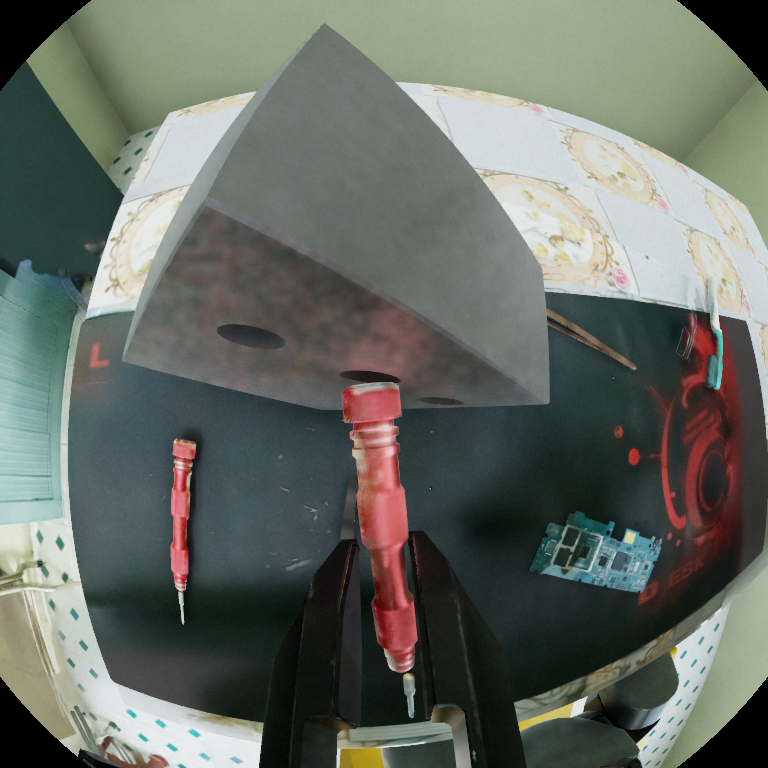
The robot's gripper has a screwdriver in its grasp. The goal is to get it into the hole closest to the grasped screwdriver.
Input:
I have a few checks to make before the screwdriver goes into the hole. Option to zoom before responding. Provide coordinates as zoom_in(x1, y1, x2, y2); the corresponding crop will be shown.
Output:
zoom_in(280, 350, 510, 580)
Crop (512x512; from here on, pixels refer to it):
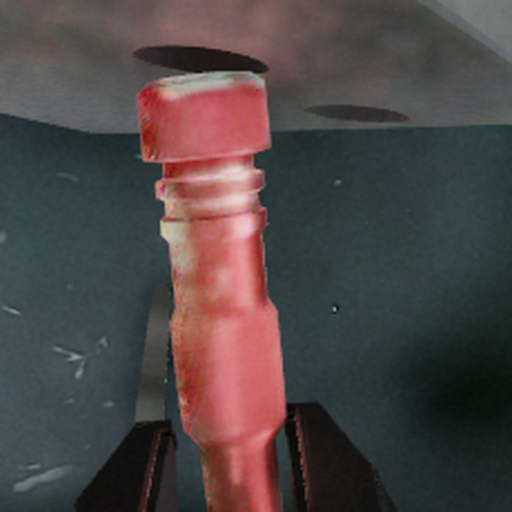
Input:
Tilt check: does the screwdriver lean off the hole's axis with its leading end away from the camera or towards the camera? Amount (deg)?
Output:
6 degrees towards
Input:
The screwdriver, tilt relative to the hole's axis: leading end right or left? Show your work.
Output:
Leading end at [200, 77]
50 mm back along its center line: [241, 465]
If it were straight, that would be at [158, 480]
The difference has a component of 84.0 px right
At about 8.05 px/mm, that's 84.0 / 8.05 = 10.4 mm
Its tail end leans asin(10.4 / 50) = 12° that way, so its leading end points left
=> Left
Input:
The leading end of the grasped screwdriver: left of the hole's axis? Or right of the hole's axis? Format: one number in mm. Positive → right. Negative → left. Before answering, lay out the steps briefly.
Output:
Leading end at [200, 77], hole at [200, 61]
Gap along the axis ≈ 2.1 mm
Pushed straight in, it lands at [202, 61]
Its miss has a component of 1.0 px right
Scale that way ≈ 8.15 px/mm
Offset = 1.0 / 8.15 = 0.1 mm
=> +0.1
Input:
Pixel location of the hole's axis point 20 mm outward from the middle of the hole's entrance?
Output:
[182, 224]
